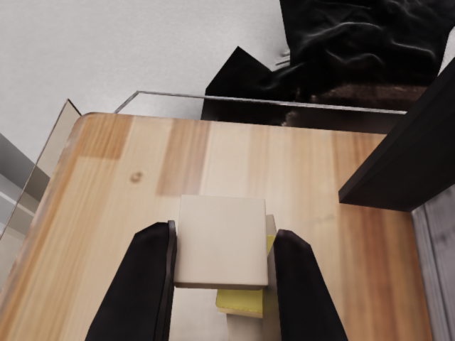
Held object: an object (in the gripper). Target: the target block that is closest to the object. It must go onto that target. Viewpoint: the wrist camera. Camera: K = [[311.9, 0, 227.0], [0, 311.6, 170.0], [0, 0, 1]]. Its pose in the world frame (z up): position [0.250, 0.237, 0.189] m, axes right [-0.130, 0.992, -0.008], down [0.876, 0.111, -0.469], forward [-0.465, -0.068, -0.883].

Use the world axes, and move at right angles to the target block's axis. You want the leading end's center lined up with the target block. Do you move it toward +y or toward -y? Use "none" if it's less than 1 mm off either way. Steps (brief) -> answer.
Move to the right ≈ 14.9 mm, along [-0.13, 0.99, 0.00]
Move toward the bottom of the picture ≈ 8.0 mm, along [0.99, 0.13, 0.00]
y: 14.9 × 0.99 + 8.0 × 0.13 = 15.8 mm
=> +y

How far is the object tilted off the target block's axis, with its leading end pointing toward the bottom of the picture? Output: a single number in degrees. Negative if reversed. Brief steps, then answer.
Leading end at (219, 247)
10 mm back along its center line: (221, 240)
If it were straight, that would be at (218, 239)
The difference has a component of 0.4 px toward the bottom of the picture
At about 2.92 px/mm, that's 0.4 / 2.92 = 0.1 mm
Its back end leans asin(0.1 / 10) = 1° that way, so its leading end points toward the top of the picture
=> -1

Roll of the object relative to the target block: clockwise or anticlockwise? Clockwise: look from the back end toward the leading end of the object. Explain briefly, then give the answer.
Across its leading end, its midline runs from (178, 245) to (259, 249)
Matched to the target block, that would run from (179, 241) to (259, 253)
So it's rolled about 6° anticlockwise
=> Anticlockwise

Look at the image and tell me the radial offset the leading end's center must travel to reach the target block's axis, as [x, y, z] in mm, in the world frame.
[6.0, 15.8, 0.0]

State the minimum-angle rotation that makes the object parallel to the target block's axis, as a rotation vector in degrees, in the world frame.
[6, 0, 0]

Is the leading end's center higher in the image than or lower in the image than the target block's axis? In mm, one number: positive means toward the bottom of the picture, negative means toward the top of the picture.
-8.0

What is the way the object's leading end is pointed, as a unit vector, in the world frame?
[0.00, -0.11, -0.99]

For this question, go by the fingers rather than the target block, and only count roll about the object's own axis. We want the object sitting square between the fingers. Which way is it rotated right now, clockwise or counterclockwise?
Right now it's rotated counterclockwise, by 2°.

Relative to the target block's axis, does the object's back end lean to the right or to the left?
Right

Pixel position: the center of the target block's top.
(260, 270)

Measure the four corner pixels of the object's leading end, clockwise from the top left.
(182, 207), (258, 211), (260, 290), (174, 288)

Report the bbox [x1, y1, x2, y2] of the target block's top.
[214, 228, 302, 319]

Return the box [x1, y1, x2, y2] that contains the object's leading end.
[174, 207, 260, 290]

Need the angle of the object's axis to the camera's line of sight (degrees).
14 degrees

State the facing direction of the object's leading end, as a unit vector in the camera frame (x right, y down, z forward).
[-0.10, 0.46, 0.88]

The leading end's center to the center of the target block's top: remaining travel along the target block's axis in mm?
Unclear from nearly end-on: roughly 0 to 9 mm. A side view would help.

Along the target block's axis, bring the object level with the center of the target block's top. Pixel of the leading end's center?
(219, 248)
